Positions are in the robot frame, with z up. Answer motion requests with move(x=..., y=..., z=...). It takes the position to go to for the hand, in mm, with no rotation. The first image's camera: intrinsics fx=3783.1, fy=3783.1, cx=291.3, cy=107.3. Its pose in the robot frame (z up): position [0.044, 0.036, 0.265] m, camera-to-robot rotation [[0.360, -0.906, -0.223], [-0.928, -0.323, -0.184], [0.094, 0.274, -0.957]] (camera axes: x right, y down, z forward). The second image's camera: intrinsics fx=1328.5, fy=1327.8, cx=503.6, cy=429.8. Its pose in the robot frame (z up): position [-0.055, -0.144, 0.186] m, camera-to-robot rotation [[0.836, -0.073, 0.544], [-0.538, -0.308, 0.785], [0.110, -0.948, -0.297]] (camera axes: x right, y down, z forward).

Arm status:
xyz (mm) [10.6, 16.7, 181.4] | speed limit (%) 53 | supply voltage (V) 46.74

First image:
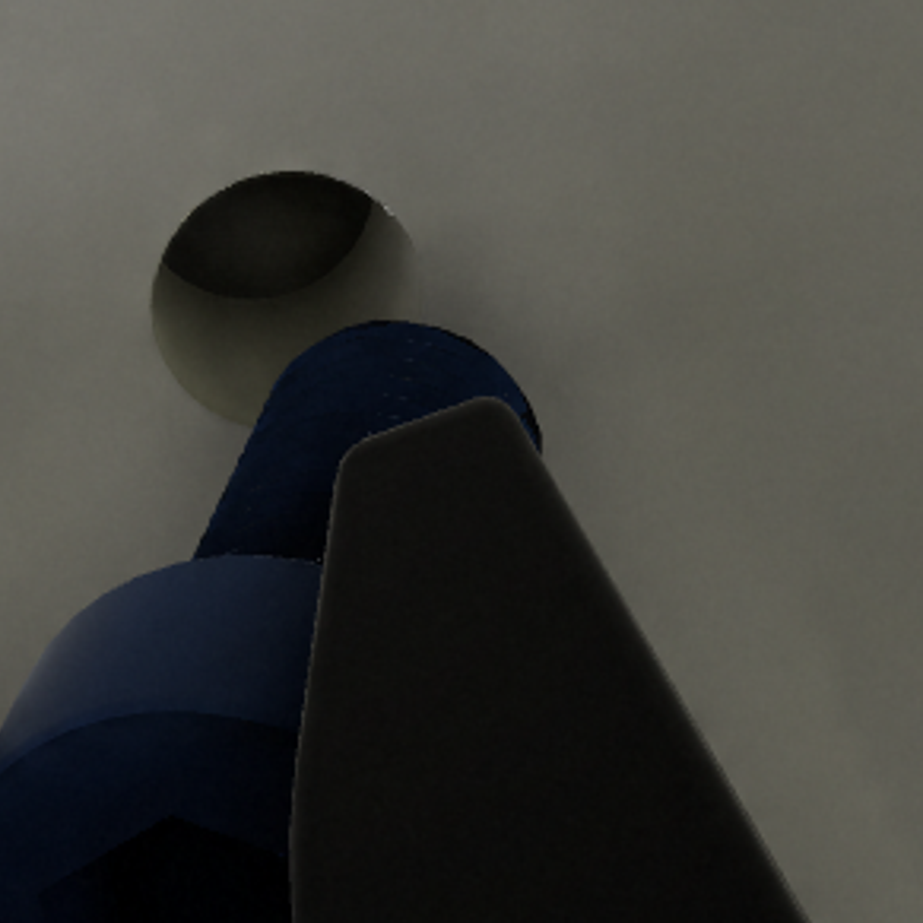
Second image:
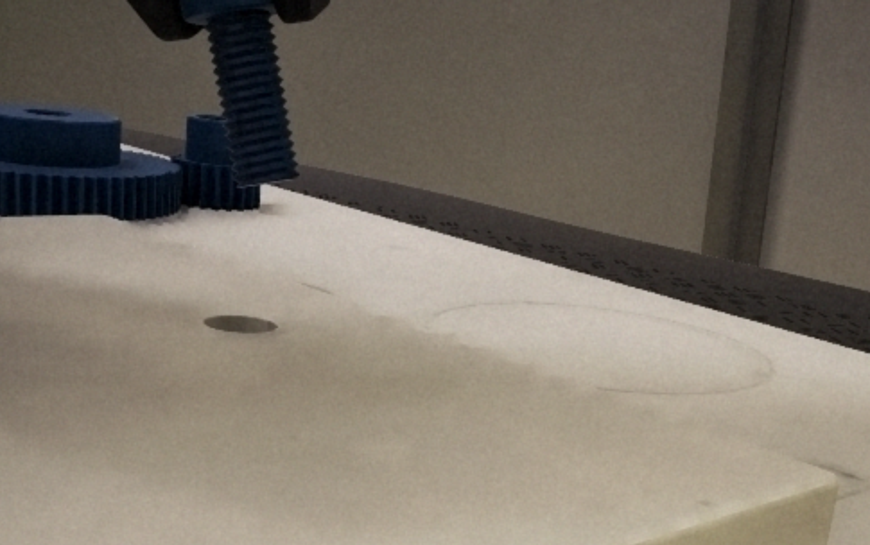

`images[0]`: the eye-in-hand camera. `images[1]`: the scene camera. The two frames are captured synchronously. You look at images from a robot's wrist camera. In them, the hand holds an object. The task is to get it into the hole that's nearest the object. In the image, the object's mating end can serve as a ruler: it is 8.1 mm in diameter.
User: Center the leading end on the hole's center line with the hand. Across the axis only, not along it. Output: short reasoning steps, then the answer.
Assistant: Now at [10.6, 16.7, 181.4]
Move by [-2.2, 0.9, 0.0]
x: 10.6 - 2.2 = 8.4
y: 16.7 + 0.9 = 17.6
z: 181.4 + 0.0 = 181.4
=> move(x=8.4, y=17.6, z=181.4)
